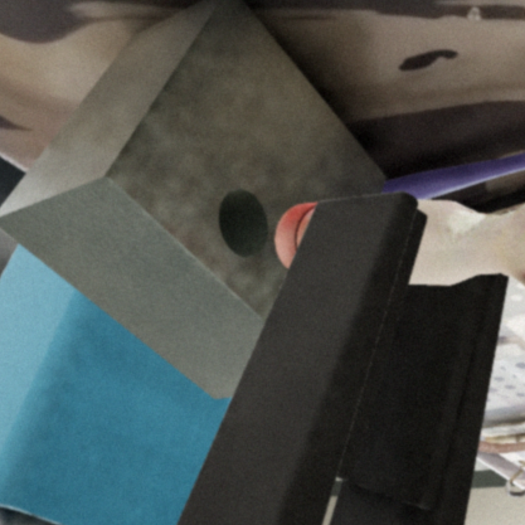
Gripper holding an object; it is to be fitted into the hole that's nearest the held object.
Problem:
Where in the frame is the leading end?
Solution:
[301, 238]

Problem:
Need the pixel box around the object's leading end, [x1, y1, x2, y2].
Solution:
[271, 203, 329, 273]

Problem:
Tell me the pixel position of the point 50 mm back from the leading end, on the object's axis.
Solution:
[467, 243]

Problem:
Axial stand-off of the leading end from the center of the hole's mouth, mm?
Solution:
25 mm

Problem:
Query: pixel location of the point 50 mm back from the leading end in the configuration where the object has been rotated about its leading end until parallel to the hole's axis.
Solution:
[511, 182]

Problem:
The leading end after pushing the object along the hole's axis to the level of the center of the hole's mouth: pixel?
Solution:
[219, 260]

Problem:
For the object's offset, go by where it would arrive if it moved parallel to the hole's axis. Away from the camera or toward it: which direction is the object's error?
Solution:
Toward the camera.

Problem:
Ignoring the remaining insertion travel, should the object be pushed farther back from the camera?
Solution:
Yes.

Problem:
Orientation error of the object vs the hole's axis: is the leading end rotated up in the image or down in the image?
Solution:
up

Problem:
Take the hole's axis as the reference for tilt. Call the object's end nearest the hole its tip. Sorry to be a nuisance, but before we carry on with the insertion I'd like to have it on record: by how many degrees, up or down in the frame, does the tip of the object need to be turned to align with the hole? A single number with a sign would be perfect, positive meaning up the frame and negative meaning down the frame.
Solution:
-8.3°

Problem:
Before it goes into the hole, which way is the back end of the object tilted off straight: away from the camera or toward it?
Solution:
The back end is tilted 20.3° toward the camera.

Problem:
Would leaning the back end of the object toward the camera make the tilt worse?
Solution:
Yes
